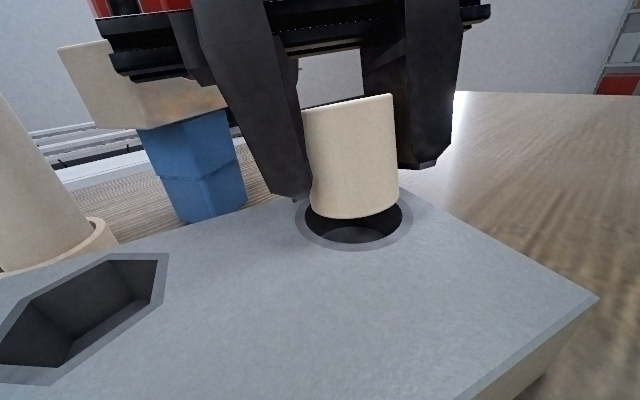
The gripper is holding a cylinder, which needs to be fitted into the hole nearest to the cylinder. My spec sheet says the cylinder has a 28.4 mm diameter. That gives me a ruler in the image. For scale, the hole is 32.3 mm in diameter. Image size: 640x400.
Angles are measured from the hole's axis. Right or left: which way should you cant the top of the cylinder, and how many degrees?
Right, 7 degrees

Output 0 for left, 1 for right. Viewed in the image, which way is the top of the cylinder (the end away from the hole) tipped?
0

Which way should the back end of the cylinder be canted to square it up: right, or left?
It should be canted right.

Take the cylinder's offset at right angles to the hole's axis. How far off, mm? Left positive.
-0.7 mm

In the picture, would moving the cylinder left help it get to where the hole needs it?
Yes

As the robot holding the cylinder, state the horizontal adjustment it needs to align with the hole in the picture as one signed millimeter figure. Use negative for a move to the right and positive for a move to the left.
+0.7 mm

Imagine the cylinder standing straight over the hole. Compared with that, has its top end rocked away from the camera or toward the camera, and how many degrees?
Away from the camera, 8 degrees.

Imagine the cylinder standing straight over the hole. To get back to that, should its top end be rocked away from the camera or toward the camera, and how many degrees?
Toward the camera, 8 degrees.

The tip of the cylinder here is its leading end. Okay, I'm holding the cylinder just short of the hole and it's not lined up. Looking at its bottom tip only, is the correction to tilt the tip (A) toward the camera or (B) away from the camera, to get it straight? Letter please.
B
